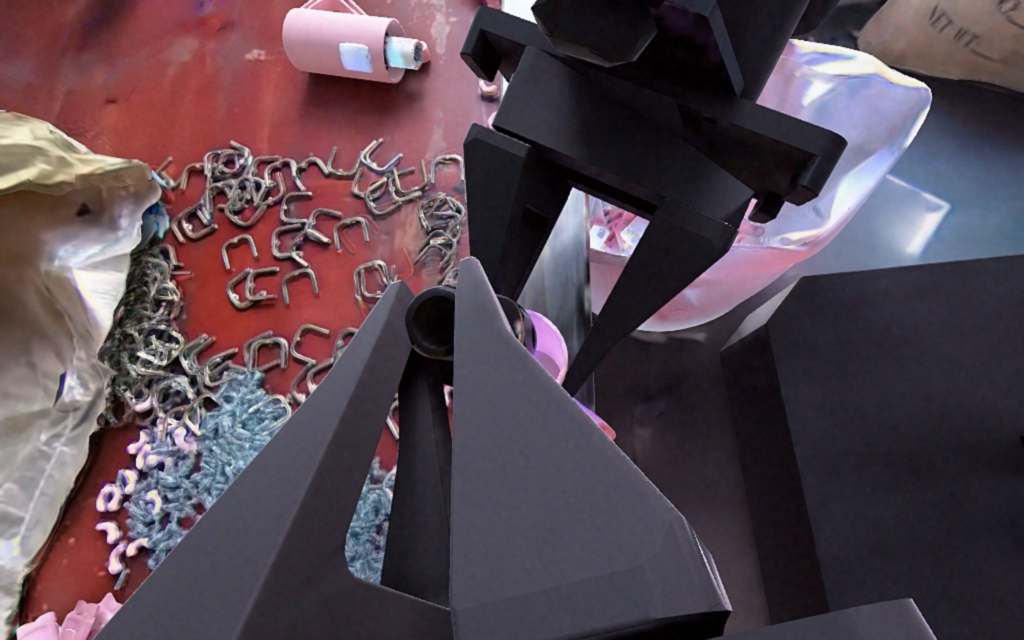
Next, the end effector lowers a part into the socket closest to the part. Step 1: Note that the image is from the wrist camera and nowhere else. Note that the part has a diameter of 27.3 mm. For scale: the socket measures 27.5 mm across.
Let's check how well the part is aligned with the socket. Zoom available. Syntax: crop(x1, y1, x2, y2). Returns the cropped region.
crop(360, 200, 640, 480)
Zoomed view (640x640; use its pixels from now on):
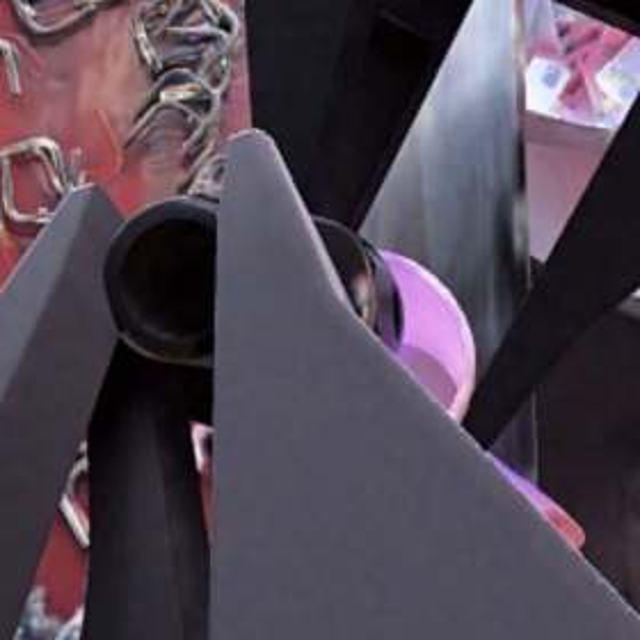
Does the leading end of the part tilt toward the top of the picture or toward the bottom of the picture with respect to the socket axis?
up
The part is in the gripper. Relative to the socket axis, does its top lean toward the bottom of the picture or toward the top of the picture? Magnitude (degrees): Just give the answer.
down, 8°
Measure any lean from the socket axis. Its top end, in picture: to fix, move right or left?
right
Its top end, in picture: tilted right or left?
left
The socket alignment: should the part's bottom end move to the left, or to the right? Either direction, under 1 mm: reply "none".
right
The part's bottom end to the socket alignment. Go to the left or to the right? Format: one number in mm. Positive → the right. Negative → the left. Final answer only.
7
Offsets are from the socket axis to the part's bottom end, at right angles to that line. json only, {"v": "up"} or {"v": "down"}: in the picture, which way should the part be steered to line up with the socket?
{"v": "down"}
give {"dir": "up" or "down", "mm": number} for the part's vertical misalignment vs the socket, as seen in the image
{"dir": "up", "mm": 4}
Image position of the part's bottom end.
(303, 323)
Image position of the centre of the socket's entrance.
(358, 359)
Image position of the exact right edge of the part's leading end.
(405, 320)
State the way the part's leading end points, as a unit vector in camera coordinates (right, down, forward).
[0.17, 0.12, 0.98]
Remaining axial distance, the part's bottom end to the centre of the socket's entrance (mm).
Can't tell exactly when looking along the axis: probably 0 to 9 mm. A look from the side would help.
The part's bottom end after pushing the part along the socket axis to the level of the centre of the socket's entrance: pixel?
(307, 329)
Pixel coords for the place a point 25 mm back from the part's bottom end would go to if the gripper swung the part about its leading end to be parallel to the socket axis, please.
(270, 274)
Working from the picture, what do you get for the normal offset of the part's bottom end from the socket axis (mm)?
8 mm
